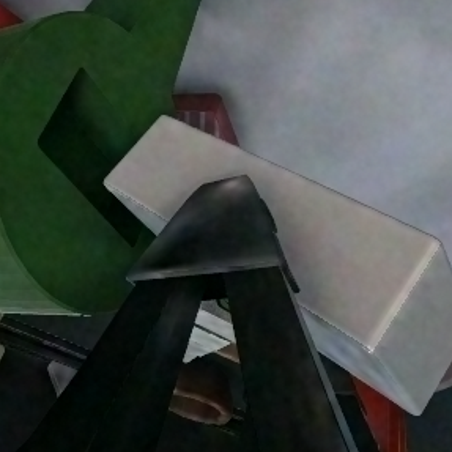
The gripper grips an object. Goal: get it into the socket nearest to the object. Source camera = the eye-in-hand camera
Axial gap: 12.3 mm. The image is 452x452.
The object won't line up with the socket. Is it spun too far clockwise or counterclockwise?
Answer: It's spun 5° too far counterclockwise.
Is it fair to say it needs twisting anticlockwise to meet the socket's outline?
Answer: No
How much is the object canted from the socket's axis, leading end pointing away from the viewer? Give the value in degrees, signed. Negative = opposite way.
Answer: 17
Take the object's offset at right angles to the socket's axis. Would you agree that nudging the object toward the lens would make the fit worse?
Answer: No
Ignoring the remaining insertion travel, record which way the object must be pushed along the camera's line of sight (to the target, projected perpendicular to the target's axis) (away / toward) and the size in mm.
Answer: Toward, 8.0 mm
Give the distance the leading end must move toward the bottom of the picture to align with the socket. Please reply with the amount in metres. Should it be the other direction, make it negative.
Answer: -0.0087
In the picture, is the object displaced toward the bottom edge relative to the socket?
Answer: Yes
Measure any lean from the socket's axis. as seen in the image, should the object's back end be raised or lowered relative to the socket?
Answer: it should be raised.
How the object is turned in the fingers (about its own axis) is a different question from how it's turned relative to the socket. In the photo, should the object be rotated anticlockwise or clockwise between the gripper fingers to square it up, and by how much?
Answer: It should be rotated 6° clockwise between the fingers.
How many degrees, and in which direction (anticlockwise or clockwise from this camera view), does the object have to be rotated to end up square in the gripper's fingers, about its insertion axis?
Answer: 6°, clockwise
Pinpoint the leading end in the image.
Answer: (168, 187)
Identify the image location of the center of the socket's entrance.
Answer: (108, 160)
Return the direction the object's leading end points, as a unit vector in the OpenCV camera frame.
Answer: [-0.68, -0.30, 0.67]
